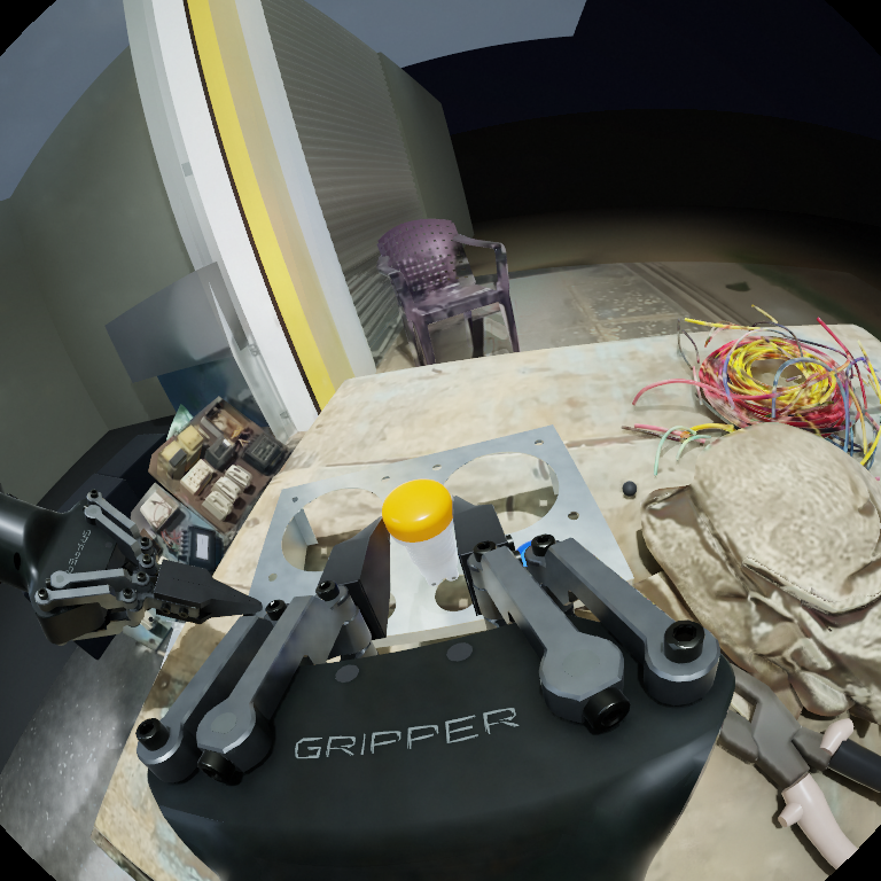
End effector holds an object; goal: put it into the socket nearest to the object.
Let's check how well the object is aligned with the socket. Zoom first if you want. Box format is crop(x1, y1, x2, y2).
crop(370, 470, 520, 620)
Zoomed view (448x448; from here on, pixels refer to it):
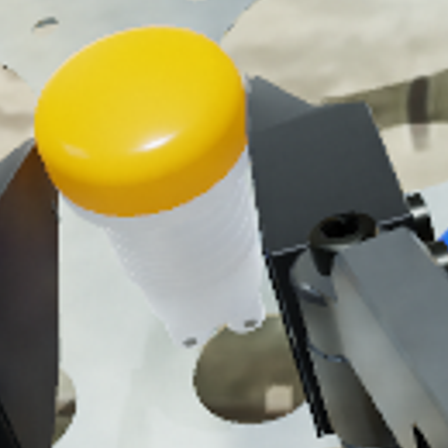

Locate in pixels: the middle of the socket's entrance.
(257, 367)

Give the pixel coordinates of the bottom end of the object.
(216, 314)

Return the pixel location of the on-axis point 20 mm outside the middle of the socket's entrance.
(229, 294)

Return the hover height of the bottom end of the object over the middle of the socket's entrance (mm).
14

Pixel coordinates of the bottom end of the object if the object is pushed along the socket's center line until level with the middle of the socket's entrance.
(235, 362)

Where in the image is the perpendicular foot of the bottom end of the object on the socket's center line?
(239, 319)

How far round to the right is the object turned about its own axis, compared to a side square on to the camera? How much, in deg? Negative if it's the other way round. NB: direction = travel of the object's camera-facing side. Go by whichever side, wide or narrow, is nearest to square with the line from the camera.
-4.0

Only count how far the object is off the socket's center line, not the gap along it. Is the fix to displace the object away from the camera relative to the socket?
No

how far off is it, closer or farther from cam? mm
farther, 2 mm

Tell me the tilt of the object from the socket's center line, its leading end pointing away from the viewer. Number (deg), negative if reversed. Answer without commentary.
+1.1

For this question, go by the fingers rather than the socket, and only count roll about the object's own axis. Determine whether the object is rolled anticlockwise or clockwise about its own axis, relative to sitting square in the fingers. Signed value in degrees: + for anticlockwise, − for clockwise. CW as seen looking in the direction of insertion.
+4.1

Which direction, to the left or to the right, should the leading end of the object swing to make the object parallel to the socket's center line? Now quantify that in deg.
0.6° right
